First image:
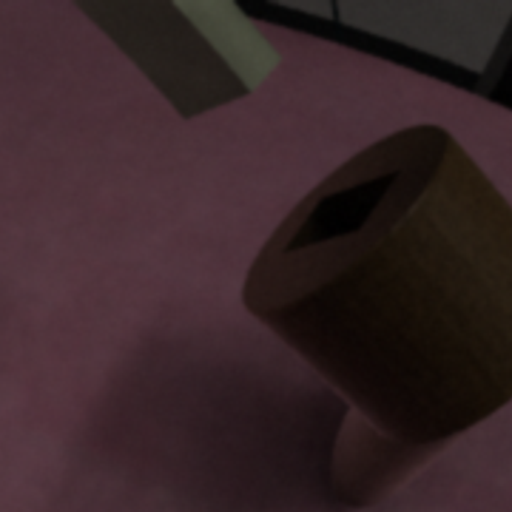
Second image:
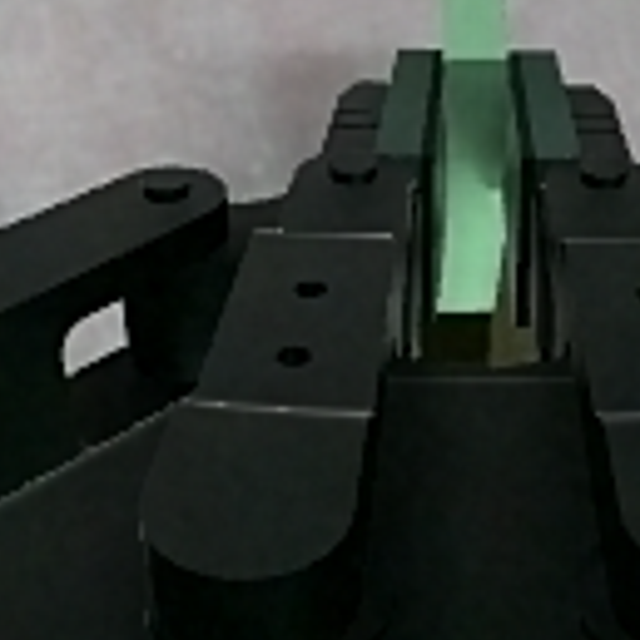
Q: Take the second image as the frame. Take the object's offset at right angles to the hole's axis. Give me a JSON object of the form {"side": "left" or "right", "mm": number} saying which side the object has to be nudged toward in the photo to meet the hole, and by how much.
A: {"side": "left", "mm": 1.7}

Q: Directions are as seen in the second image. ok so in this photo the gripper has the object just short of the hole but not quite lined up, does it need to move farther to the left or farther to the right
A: farther to the left

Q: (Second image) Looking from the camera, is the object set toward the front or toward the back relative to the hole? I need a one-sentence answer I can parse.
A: It is set toward the front.

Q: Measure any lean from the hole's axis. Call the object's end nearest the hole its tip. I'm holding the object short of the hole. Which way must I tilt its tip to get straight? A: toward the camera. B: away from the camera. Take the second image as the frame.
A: A
